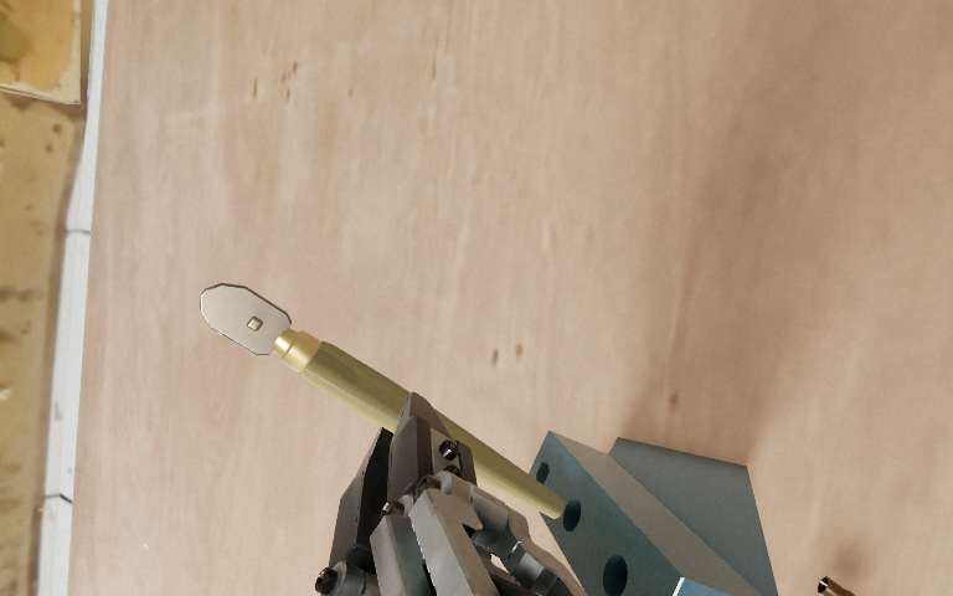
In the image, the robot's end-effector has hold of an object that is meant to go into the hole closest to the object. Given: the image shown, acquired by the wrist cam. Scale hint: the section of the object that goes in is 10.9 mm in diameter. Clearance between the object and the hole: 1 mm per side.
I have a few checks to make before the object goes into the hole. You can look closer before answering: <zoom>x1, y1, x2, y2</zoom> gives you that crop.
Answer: <zoom>440, 390, 620, 570</zoom>
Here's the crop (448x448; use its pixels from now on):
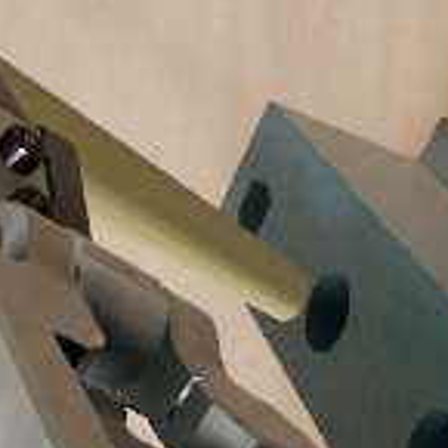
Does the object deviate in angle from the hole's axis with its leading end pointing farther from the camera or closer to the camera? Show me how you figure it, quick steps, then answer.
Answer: If it were straight, the object would be seen about 62° from end-on
It's seen about 52° from end-on
Its tail end leans 62 - 52 = 10° closer to the camera, so its leading end points farther from the camera
=> farther
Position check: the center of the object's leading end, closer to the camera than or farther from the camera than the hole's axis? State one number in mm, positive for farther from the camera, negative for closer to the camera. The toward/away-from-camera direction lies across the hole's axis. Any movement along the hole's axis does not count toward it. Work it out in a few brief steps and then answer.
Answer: Leading end at (289, 293), hole at (327, 310)
Gap along the axis ≈ 6.1 mm
Pushed straight in, it lands at (322, 306)
Its miss has a component of 6.0 px farther from the camera
Scale that way ≈ 3.22 px/mm
Offset = 6.0 / 3.22 = 1.9 mm
=> 1.9
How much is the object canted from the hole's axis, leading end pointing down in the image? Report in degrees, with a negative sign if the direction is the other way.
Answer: 8
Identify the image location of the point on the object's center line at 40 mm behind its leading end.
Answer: (101, 178)
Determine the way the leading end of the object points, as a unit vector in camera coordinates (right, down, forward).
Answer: [0.76, 0.57, 0.31]
